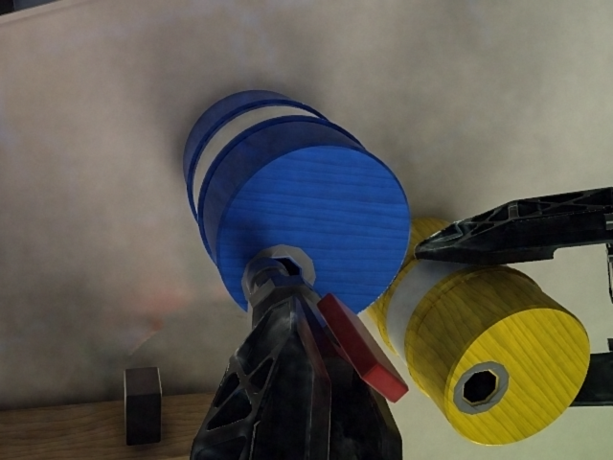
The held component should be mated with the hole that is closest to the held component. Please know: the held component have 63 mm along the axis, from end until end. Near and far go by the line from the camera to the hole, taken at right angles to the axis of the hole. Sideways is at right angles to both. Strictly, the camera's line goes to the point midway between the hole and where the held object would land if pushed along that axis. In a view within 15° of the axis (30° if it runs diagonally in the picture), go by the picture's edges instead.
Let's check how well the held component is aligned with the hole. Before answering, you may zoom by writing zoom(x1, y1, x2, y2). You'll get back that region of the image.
zoom(200, 190, 330, 320)
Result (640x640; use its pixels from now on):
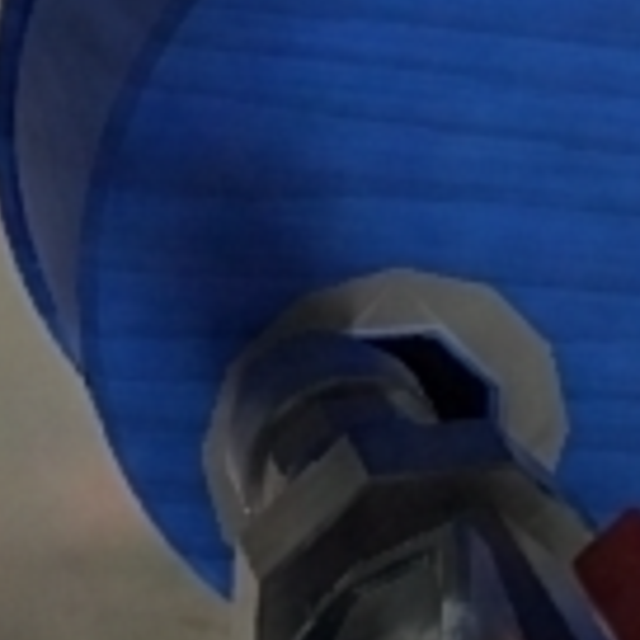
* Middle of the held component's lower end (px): (308, 400)
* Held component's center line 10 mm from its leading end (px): (356, 488)
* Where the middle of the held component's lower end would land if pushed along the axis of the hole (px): (299, 384)
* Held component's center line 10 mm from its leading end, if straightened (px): (347, 475)
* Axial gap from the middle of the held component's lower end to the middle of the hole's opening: 2 mm

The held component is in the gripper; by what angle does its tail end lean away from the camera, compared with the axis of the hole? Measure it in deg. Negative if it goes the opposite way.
6

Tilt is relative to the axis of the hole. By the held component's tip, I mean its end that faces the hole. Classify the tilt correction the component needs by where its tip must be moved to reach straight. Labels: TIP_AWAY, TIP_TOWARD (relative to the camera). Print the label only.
TIP_AWAY

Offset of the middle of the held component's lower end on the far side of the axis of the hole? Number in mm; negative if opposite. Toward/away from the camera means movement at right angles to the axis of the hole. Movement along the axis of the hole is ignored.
-6

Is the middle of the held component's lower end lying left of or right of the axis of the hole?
Left
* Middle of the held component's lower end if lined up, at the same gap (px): (396, 458)
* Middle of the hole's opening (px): (387, 442)
